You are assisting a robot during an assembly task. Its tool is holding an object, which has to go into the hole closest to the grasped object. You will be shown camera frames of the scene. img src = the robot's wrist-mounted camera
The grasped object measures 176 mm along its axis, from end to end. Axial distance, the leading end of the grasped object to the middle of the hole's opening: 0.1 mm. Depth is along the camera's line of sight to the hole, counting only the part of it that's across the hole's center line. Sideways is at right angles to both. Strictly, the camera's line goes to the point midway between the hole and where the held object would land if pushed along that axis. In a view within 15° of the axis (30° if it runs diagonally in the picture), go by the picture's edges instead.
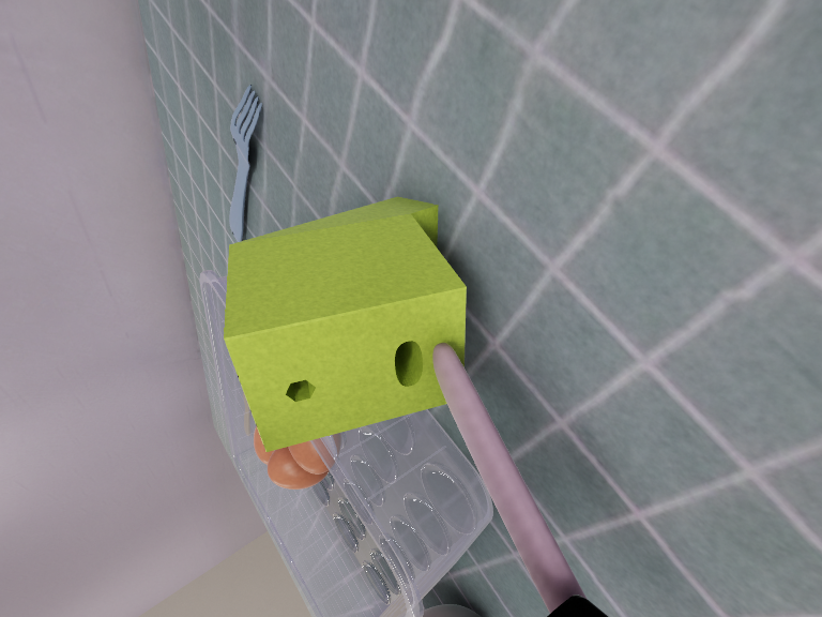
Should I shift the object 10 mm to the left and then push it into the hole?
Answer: Not yet. Swing the object's back end 3° toward the viewer, pivoting on its leading end. Then make that move, and guide it straight in.

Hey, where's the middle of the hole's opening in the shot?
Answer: (408, 364)

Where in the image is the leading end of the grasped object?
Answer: (438, 350)

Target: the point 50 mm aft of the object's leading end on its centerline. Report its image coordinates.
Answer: (512, 497)

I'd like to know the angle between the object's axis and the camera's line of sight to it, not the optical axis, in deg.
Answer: 48°

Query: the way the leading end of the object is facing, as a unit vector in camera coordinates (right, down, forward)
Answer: [-0.29, -0.60, 0.75]

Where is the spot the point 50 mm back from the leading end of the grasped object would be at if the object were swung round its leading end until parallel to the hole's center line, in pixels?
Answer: (514, 489)

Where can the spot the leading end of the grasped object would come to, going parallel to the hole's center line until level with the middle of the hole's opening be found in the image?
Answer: (438, 350)
